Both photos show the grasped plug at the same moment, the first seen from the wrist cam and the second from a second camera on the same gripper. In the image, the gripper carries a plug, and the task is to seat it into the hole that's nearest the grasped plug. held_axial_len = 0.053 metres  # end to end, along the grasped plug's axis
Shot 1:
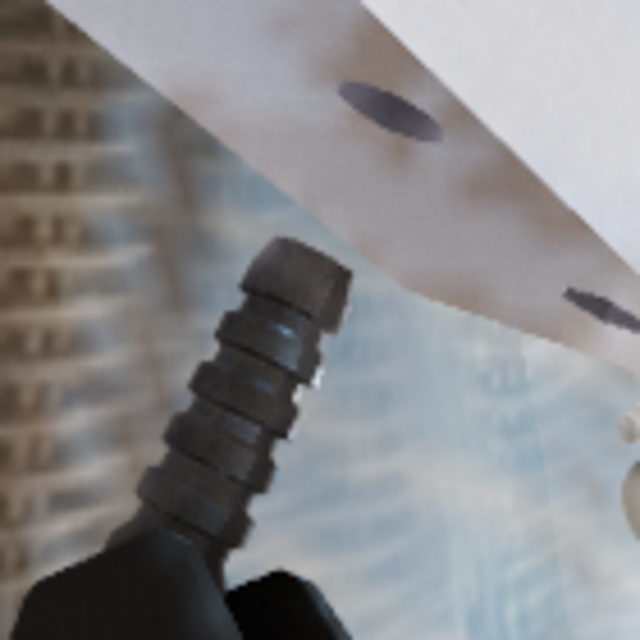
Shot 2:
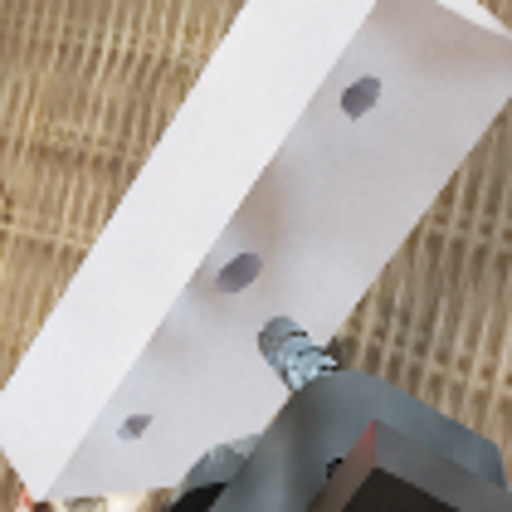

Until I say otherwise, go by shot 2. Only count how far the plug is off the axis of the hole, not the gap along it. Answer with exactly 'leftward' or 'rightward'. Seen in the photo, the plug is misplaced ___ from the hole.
leftward
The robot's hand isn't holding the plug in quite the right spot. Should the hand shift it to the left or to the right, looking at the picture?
It should shift it to the right.
